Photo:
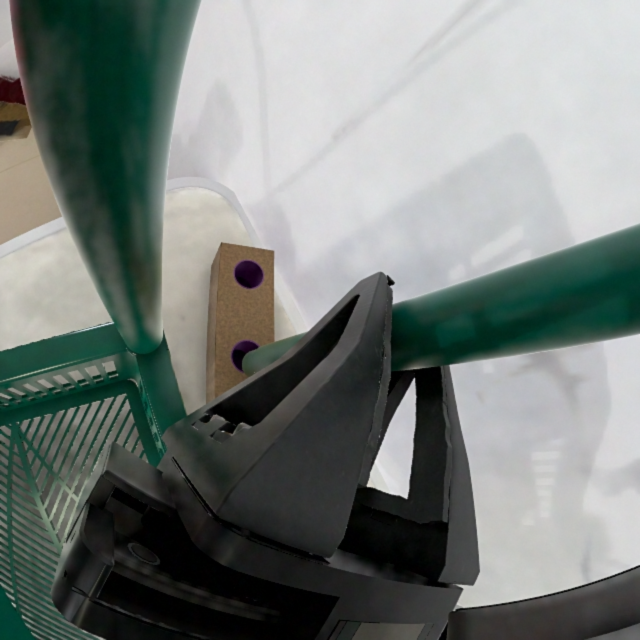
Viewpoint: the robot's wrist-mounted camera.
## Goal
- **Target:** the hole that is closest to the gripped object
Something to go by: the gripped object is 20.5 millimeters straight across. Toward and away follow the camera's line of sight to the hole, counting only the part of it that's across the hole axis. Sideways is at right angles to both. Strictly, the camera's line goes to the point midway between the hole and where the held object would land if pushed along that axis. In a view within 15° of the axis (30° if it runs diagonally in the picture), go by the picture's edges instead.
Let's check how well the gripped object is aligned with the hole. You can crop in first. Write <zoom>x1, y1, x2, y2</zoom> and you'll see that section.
<zoom>210, 310, 320, 420</zoom>
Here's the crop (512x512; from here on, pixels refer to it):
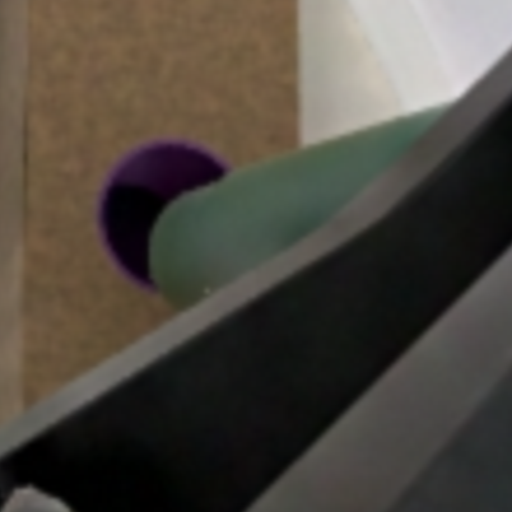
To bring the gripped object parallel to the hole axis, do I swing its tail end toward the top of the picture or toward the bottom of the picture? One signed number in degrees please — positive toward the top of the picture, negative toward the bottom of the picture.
6
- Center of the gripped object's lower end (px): (213, 256)
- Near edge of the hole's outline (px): (113, 252)
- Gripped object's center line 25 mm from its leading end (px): (287, 242)
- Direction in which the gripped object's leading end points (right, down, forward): [-0.53, 0.19, 0.83]
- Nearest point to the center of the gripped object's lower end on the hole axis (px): (205, 197)
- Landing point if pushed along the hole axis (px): (181, 272)
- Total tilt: 6°
